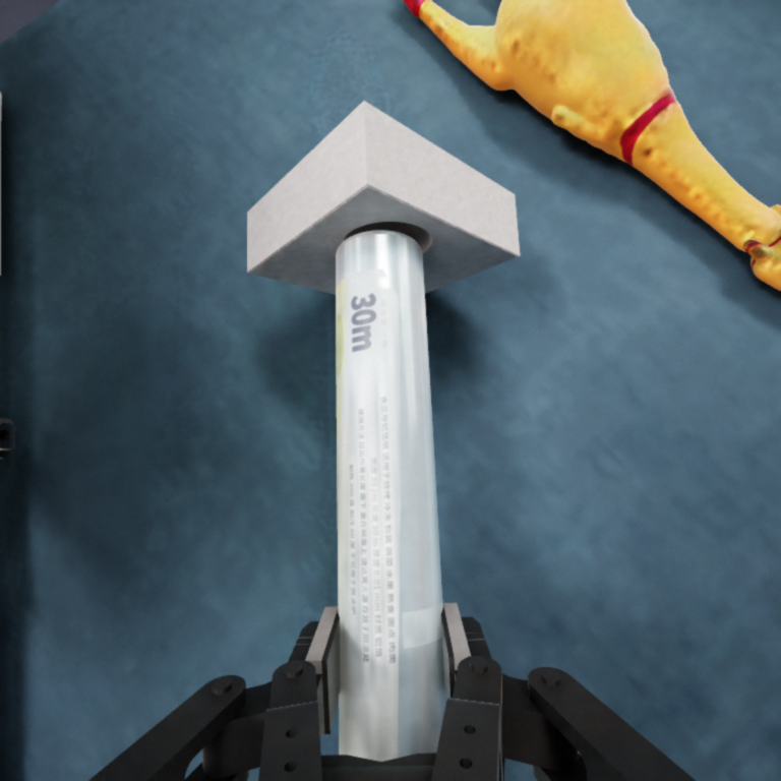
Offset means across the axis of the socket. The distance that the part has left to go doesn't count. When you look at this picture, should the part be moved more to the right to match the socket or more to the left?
right
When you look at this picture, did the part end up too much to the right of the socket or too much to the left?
left
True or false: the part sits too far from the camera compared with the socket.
True
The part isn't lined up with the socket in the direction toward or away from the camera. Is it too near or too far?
Too far
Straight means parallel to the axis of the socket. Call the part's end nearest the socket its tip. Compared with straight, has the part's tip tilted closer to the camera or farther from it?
Farther from the camera.
